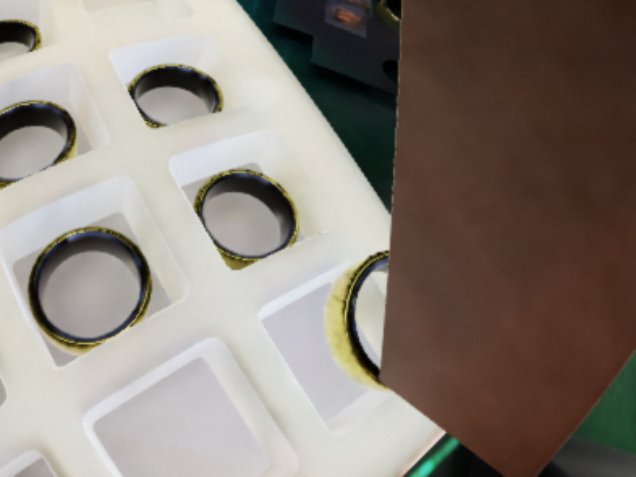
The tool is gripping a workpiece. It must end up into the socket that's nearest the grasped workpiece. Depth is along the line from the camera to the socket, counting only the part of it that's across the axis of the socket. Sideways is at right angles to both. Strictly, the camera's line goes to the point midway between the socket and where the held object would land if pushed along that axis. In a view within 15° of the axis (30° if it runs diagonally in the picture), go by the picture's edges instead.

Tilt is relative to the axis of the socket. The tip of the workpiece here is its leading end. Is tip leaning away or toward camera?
away
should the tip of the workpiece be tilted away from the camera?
no
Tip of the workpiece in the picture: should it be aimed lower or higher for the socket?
lower
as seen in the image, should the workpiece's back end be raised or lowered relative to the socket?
it should be raised.
